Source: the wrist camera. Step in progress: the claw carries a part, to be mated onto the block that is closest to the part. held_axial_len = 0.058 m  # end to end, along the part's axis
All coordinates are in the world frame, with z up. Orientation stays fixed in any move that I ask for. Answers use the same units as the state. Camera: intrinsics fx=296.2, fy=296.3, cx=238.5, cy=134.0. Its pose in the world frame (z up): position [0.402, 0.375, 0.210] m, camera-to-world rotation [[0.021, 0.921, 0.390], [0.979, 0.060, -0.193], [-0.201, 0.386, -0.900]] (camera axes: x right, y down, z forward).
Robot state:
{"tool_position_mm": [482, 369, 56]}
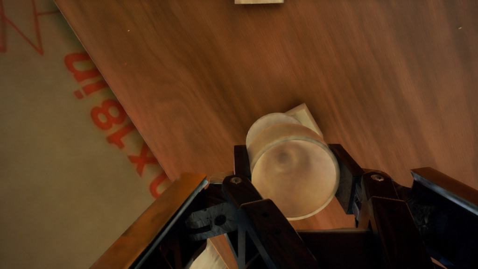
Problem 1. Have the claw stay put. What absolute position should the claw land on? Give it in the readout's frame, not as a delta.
[482, 369, 56]
